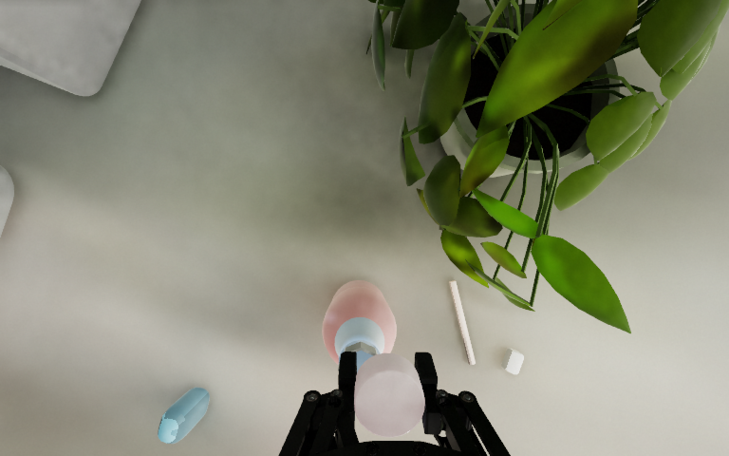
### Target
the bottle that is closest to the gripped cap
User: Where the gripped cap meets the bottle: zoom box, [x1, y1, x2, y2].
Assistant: [280, 280, 450, 450]
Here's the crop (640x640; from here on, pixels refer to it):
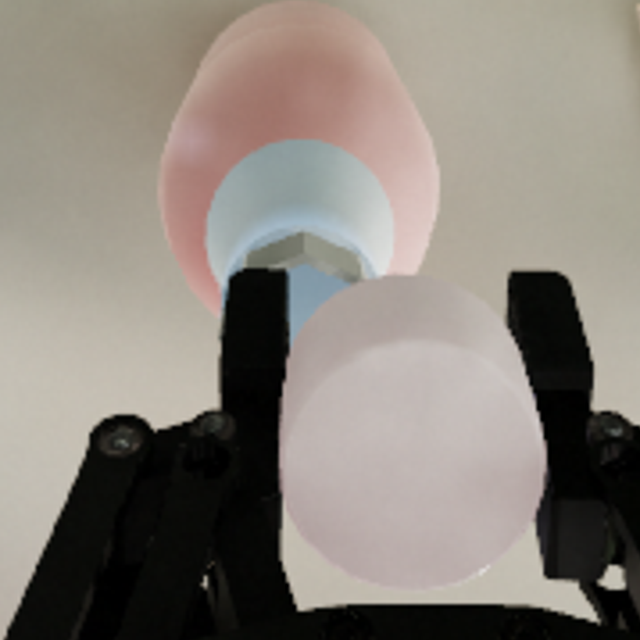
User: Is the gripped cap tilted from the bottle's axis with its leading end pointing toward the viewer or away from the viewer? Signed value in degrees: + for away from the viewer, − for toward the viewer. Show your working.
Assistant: Leading end at (403, 391)
10 mm back along its center line: (409, 438)
If it were straight, that would be at (411, 425)
The difference has a component of 12.7 px away from the viewer
At about 8.93 px/mm, that's 12.7 / 8.93 = 1.4 mm
Its rear end leans asin(1.4 / 10) = 8° that way, so its leading end points toward the viewer
So: -8
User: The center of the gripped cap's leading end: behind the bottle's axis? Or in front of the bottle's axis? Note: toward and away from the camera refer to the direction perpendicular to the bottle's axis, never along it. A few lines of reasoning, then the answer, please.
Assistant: Leading end at (403, 391), bottle at (302, 339)
Gap along the axis ≈ 32.3 mm
Pushed straight on, it lands at (384, 304)
Its miss has a component of 23.3 px toward the viewer
Scale that way ≈ 6.93 px/mm
Offset = 23.3 / 6.93 = 3.4 mm
So: in front
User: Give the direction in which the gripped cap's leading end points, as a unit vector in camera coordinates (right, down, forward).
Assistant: [0.00, -0.09, 1.00]
